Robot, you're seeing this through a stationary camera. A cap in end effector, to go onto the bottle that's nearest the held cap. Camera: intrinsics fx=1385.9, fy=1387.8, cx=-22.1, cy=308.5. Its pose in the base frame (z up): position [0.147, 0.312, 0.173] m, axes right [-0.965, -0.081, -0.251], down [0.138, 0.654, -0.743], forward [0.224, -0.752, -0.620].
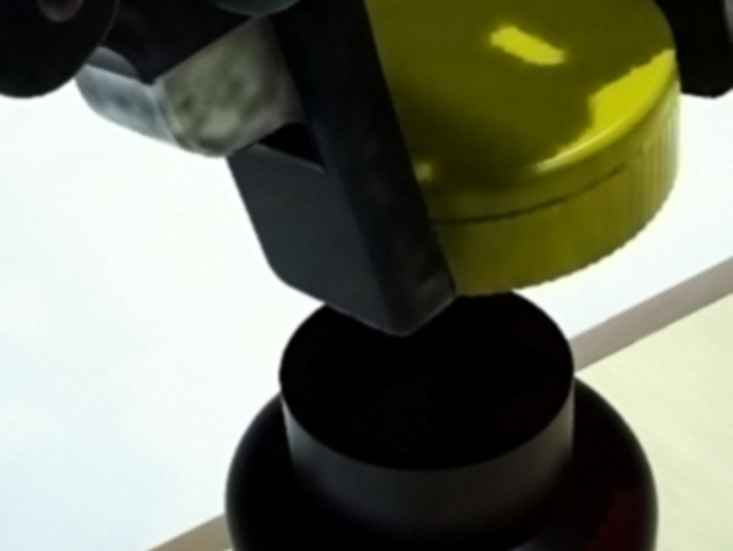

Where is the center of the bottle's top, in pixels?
[421, 365]
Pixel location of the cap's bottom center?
[475, 165]
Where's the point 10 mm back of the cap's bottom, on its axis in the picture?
[467, 93]
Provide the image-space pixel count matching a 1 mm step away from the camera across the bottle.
6.1
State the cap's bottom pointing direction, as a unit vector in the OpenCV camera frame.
[0.32, 0.69, 0.65]
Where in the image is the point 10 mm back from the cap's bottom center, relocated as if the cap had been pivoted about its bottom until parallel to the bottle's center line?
[472, 88]
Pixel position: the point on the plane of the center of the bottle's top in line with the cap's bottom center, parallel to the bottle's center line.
[480, 299]
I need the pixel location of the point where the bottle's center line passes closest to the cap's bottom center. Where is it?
[411, 232]
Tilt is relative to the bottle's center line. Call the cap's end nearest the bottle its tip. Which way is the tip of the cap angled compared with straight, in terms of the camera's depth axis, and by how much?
Away from the camera, 4°
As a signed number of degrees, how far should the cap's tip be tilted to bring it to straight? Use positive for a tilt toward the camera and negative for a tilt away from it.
+4°
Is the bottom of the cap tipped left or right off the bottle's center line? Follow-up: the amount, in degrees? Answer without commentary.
right, 3°
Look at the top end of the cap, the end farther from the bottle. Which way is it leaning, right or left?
Left
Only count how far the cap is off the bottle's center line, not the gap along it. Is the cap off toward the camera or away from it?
away
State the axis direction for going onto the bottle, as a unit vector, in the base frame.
[0.00, 0.00, -1.00]
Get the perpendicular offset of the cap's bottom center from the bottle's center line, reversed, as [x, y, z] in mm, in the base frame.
[8.2, 9.9, 0.0]
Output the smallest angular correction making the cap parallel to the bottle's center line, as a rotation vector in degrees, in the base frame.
[4, -4, 0]
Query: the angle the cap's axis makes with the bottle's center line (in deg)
6°
